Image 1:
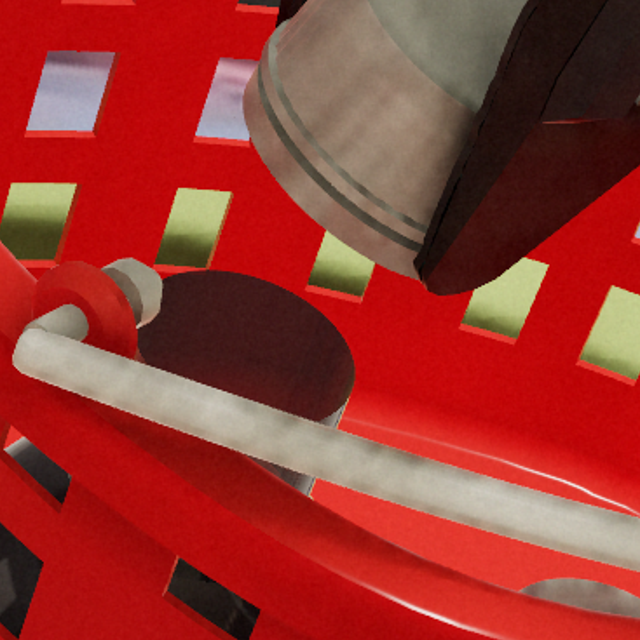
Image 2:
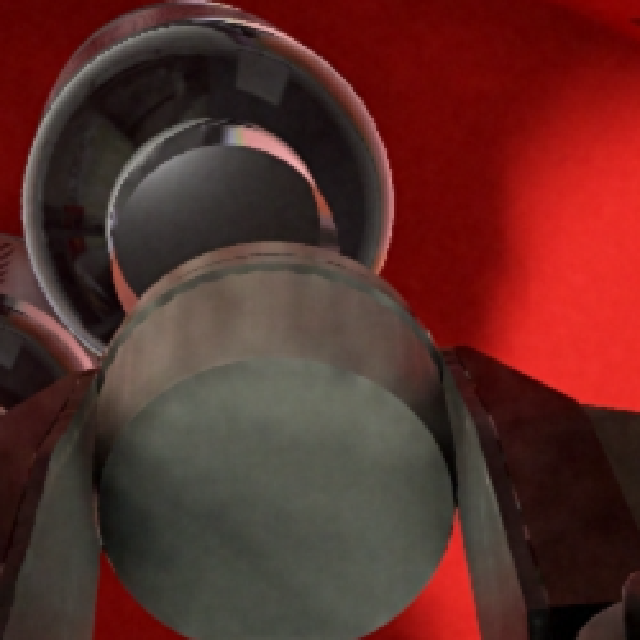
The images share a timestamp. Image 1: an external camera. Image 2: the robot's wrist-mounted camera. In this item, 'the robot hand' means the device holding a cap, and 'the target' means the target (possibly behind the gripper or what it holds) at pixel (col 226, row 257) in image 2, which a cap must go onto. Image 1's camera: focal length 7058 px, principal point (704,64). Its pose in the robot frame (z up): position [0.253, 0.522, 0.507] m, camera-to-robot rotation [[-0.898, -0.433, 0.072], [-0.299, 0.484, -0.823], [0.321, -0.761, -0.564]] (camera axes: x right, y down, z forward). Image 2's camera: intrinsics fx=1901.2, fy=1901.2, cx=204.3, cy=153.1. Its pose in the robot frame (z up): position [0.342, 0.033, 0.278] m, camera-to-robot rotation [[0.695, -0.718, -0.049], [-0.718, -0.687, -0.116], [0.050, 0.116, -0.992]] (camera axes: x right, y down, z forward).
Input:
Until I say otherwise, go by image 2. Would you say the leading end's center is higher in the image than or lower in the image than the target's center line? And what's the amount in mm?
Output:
Lower, 8.2 mm

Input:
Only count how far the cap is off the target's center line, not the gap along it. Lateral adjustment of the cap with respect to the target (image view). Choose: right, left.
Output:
Left

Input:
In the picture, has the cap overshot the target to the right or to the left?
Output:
It has overshot to the right.

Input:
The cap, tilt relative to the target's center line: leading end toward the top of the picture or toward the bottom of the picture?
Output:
Up

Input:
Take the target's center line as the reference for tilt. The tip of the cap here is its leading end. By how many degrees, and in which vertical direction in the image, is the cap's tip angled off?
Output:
17° up
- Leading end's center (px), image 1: (368,175)
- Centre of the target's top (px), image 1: (243,347)
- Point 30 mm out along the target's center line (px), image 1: (337,105)
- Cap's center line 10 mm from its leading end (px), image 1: (429,101)
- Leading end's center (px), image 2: (270,387)
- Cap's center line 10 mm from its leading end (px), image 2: (273,451)
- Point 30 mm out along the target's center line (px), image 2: (249,321)
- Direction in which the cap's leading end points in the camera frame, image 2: [0.01, -0.40, 0.92]
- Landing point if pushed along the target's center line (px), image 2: (254,341)
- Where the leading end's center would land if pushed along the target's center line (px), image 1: (309,323)

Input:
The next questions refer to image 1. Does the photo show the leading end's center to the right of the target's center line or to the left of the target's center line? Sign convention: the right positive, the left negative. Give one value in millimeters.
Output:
5.0

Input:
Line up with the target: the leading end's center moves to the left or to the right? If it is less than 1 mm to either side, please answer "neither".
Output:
Left

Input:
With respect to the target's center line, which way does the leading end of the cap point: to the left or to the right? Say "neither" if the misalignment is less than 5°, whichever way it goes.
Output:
Left

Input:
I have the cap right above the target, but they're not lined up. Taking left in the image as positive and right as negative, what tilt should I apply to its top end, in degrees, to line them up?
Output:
16°

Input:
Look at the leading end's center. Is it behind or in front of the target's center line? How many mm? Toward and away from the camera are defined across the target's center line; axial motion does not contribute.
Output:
Behind, 7.0 mm

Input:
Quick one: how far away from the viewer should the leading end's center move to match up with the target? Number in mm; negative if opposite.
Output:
-7.0
